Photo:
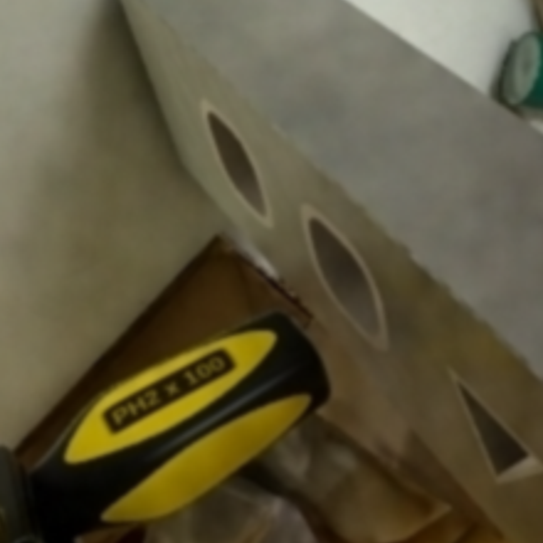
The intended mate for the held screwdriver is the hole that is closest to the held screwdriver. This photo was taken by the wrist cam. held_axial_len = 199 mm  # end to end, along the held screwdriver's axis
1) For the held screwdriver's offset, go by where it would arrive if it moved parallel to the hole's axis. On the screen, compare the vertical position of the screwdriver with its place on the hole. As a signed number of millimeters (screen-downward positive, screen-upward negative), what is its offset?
+10 mm
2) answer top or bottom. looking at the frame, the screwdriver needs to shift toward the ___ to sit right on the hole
top
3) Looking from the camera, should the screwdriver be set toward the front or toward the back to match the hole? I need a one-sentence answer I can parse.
It should be set toward the front.
